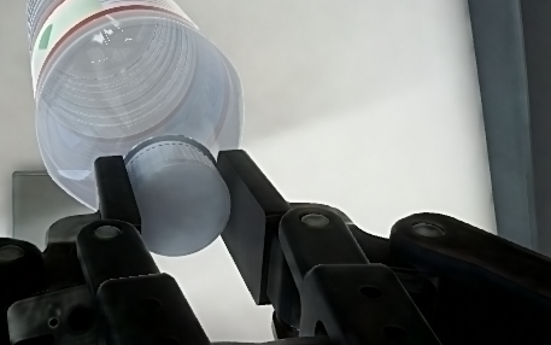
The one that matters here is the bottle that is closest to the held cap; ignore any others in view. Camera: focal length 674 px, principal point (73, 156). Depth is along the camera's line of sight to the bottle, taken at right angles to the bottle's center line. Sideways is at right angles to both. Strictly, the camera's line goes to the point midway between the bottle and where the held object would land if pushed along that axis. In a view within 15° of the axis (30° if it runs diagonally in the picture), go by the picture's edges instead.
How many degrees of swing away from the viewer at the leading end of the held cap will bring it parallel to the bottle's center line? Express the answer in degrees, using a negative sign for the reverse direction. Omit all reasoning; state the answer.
-6
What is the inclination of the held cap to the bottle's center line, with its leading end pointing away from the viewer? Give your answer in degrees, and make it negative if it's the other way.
6
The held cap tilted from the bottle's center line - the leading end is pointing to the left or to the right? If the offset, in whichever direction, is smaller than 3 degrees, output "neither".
neither
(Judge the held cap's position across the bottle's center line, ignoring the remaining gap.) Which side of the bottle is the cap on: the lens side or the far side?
the lens side
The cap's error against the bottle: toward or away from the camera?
Toward
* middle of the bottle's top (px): (162, 173)
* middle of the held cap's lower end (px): (166, 183)
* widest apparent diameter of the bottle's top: 88 px
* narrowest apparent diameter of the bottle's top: 75 px
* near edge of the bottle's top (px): (146, 137)
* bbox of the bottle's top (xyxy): [119, 133, 205, 210]
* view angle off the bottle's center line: 30 degrees
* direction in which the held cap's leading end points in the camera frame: [-0.04, -0.36, 0.93]
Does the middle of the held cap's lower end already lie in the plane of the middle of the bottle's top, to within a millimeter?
no
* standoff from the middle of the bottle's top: 8.5 mm
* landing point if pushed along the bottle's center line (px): (159, 168)
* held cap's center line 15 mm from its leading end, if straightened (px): (179, 213)
